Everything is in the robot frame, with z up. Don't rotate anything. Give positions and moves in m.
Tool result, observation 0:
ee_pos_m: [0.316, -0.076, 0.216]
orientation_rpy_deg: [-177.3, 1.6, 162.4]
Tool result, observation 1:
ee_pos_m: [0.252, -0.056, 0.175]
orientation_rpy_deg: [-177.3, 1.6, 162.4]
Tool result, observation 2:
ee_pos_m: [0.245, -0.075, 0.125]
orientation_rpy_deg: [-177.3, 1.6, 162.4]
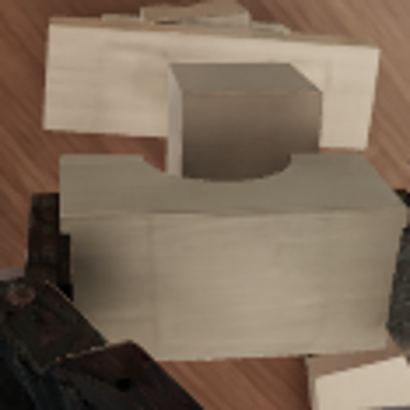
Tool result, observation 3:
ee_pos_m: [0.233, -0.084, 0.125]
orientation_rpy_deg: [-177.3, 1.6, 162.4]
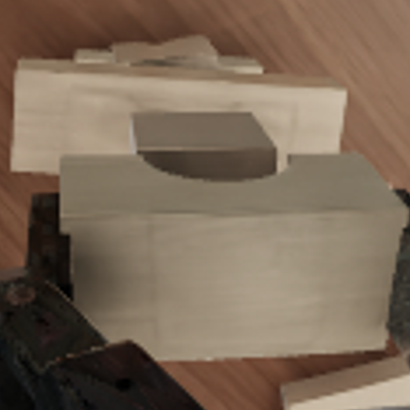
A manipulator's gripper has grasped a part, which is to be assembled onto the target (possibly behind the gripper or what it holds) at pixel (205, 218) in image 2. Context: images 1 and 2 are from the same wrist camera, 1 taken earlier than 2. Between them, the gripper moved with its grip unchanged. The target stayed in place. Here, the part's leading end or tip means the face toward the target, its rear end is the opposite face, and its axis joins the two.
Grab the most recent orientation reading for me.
[-177.3, 1.6, 162.4]
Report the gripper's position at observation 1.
[0.252, -0.056, 0.175]
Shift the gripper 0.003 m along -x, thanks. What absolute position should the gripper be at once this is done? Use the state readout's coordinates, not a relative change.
[0.230, -0.084, 0.125]
